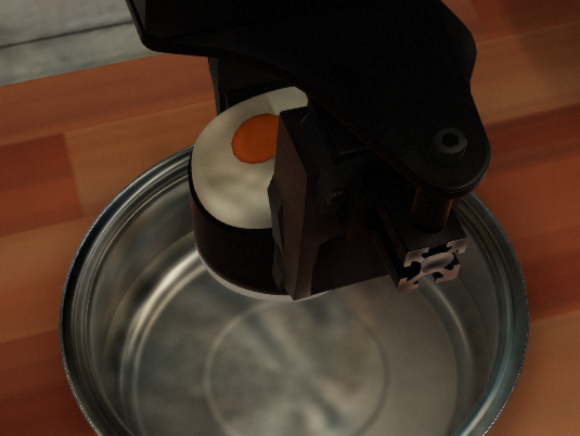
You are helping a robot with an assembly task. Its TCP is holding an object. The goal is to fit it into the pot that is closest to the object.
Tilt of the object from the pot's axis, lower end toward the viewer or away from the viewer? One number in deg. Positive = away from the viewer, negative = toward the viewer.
0.5

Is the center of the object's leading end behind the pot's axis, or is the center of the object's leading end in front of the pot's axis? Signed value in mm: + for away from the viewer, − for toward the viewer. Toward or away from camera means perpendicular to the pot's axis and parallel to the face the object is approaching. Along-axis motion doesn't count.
-0.6

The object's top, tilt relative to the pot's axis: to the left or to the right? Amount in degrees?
right, 0.3°

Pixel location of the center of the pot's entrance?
(295, 302)

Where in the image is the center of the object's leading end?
(292, 230)

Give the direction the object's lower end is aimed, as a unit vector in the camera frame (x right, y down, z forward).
[-0.04, 0.64, 0.77]

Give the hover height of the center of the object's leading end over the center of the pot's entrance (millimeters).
26.4 mm

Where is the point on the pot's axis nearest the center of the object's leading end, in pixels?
(294, 228)

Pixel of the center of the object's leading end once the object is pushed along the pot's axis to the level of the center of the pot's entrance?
(293, 304)

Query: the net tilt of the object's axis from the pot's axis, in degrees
0.6°
